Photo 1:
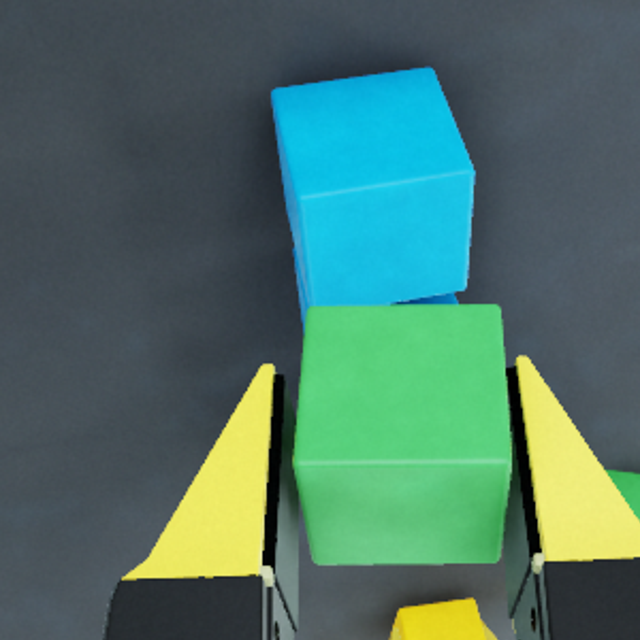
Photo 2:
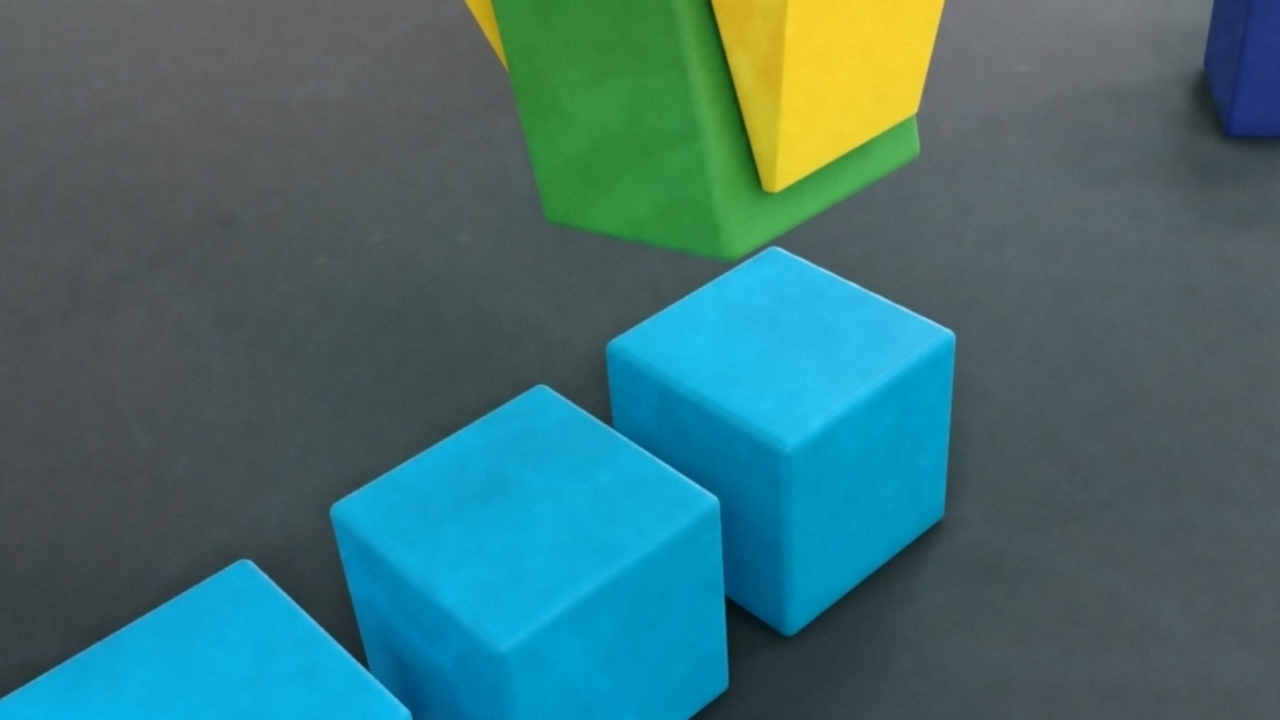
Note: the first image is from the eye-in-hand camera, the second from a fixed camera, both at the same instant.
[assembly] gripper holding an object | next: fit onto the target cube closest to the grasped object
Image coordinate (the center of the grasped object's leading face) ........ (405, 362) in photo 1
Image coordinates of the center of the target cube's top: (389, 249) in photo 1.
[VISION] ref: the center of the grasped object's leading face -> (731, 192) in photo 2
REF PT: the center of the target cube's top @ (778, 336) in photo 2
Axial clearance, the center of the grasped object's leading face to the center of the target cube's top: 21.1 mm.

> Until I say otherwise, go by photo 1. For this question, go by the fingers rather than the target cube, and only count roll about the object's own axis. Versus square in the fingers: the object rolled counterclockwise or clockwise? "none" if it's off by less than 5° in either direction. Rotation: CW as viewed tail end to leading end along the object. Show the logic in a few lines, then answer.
Across its leading end, its midline runs from (314, 363) to (495, 361)
Square in the fingers, that would run from (314, 362) to (495, 362)
So it's rolled about 0°
=> none
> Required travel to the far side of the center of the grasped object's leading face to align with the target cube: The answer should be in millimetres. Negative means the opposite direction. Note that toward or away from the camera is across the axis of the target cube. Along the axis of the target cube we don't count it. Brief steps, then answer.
Photo 1: leading end at (405, 362), target cube at (389, 249)
Photo 2: leading end at (731, 192), target cube at (778, 336)
Let g be the gap along the axis, d the offset away from photo 1's camera, and s the offset to the right in photo 1
s ≈ -2.9 mm
In photo 1 it looks 18.5 mm out along the axis: 0.73 g + 0.68 d + 0.01 s = 18.5
In photo 2 it looks 15.8 mm out along the axis: 0.81 g - 0.49 d - 0.32 s = 15.8
Solving: g = 21.1 mm, d = 4.6 mm
=> -4.6
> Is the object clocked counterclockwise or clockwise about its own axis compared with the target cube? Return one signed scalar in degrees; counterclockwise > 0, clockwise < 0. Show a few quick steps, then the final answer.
Across its leading end, its midline runs from (314, 363) to (495, 361)
Matched to the target cube, that would run from (314, 362) to (495, 362)
So it's rolled about 1° counterclockwise
=> 1
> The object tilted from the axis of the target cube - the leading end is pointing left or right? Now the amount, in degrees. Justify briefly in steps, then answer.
Leading end at (405, 362)
20 mm back along its center line: (404, 463)
If it were straight, that would be at (434, 462)
The difference has a component of 28.8 px left
At about 6.51 px/mm, that's 28.8 / 6.51 = 4.4 mm
Its tail end leans asin(4.4 / 20) = 13° that way, so its leading end points right
=> 13° right
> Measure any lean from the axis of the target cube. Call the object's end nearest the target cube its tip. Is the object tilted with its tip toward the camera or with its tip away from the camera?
It's tilted 4° with its tip away from the camera.
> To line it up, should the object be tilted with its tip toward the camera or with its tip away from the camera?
Tilt it 4° with its tip toward the camera.
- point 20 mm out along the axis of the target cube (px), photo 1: (415, 336)
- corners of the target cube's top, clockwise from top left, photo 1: (295, 198), (477, 170), (468, 292), (310, 320)
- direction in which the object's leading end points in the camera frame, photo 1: [-0.01, -0.79, 0.61]
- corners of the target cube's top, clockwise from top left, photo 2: (599, 342), (773, 240), (961, 330), (785, 452)
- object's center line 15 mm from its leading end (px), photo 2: (705, 60)
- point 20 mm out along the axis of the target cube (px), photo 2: (776, 189)
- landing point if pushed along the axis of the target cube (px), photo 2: (737, 348)
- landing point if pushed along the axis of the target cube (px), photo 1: (378, 271)
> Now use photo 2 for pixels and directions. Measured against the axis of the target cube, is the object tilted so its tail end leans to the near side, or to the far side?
far side
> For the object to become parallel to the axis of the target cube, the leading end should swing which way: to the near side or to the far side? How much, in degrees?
10° to the far side
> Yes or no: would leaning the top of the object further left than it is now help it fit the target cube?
no
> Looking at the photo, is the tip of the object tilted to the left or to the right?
To the right.
